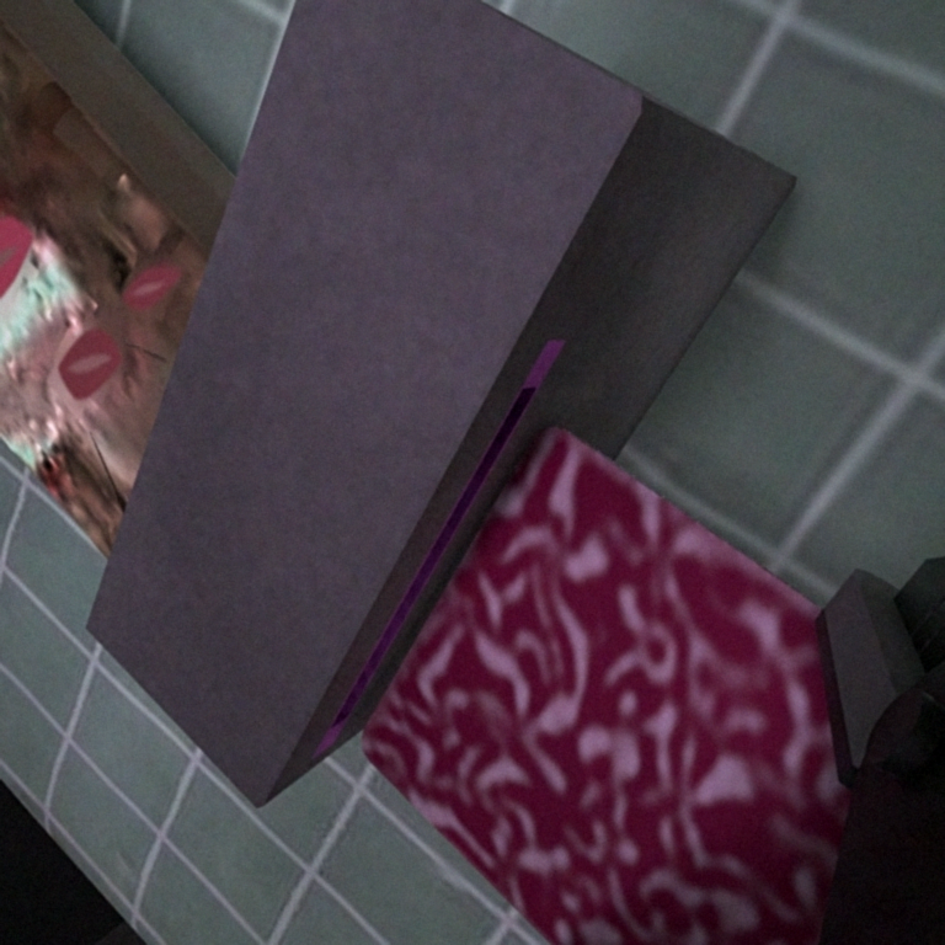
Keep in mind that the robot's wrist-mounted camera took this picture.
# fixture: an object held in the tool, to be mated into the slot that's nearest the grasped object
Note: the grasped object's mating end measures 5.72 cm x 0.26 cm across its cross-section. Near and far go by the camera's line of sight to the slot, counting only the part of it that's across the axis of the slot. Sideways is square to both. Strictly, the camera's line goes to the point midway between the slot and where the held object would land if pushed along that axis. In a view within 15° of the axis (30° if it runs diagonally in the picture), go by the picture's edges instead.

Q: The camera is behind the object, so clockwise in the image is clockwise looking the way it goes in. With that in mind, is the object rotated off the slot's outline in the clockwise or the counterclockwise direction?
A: It's rotated off in the clockwise direction.
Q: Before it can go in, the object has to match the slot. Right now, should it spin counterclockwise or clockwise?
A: counterclockwise
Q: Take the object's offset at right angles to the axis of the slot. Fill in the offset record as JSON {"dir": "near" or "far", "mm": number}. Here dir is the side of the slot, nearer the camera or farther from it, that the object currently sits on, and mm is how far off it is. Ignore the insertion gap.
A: {"dir": "far", "mm": 8.7}
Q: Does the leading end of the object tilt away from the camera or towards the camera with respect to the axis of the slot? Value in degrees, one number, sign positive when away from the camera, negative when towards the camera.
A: 5.7
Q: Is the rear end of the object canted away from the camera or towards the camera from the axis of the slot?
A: towards
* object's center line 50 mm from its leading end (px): (761,862)
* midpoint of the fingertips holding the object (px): (749,862)
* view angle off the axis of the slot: 74.7°
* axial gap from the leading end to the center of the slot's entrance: 1.7 mm
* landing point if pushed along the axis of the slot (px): (437,584)
